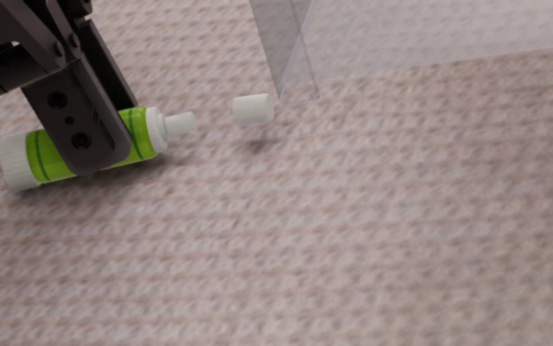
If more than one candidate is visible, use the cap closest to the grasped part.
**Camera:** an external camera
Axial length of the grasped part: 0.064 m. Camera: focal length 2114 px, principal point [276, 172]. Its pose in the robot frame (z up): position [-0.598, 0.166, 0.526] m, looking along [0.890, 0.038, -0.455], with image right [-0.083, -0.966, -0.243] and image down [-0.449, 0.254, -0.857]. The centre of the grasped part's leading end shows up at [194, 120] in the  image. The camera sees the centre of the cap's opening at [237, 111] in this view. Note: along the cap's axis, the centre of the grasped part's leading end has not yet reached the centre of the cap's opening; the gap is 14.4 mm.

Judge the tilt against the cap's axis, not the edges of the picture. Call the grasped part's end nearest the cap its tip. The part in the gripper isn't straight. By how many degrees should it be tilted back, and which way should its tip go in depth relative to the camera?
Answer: 9°, tip toward the camera

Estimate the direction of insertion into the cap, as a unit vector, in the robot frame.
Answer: [-0.29, -0.96, 0.00]

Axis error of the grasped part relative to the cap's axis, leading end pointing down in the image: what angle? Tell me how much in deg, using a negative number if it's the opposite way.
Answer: -6
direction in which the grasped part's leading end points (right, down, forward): [0.96, -0.22, -0.15]
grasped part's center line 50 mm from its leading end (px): [48, 154]

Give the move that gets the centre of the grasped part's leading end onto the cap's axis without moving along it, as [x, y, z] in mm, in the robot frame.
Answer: [2.4, -0.7, 0.2]
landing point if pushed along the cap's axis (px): [235, 115]
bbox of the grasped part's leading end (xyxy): [191, 111, 196, 130]
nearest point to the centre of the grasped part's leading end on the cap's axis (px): [195, 116]
